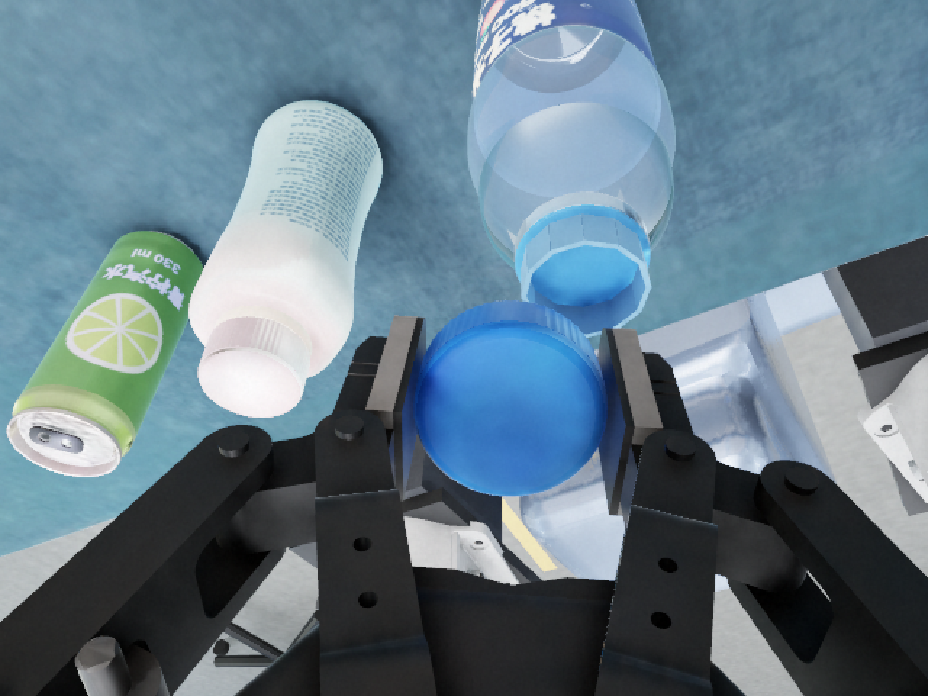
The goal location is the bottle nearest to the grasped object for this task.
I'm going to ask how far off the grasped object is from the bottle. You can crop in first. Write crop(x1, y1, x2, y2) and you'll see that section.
crop(220, 30, 730, 540)
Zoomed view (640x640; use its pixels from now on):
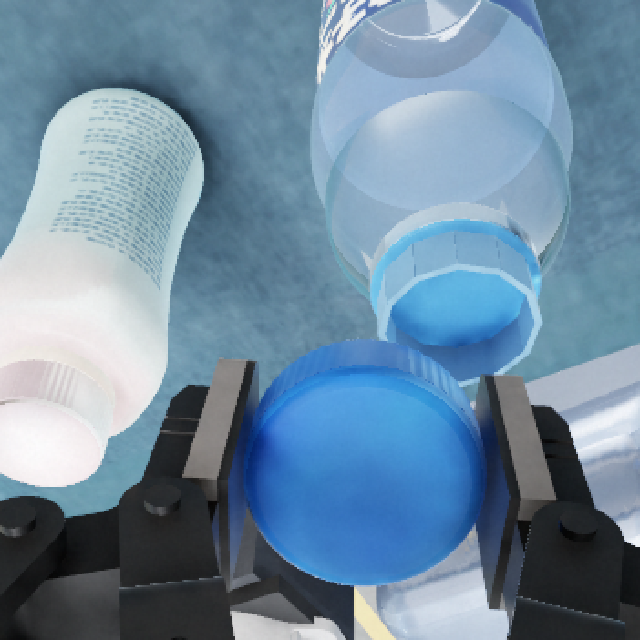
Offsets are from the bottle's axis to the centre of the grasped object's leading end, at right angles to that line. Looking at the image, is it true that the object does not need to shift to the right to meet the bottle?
No
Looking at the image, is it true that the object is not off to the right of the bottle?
Yes
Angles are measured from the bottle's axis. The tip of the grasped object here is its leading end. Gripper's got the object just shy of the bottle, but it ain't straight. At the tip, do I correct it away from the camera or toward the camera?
Toward
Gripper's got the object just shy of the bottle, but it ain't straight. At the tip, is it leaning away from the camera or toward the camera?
Away
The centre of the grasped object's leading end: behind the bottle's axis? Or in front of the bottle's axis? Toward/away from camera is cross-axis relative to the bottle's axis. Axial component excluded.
In front
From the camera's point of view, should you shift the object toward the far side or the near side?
The far side
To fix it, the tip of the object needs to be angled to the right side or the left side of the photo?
It needs to be angled to the right side.
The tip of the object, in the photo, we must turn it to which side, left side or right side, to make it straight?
right
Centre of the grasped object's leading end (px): [364, 447]
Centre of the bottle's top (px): [459, 328]
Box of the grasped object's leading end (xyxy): [250, 337, 479, 547]
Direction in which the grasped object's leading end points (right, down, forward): [0.06, -0.36, 0.93]
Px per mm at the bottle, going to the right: 4.7
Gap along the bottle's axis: 42 mm
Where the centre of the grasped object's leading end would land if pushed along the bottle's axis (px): [362, 296]
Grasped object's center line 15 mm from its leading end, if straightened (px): [364, 515]
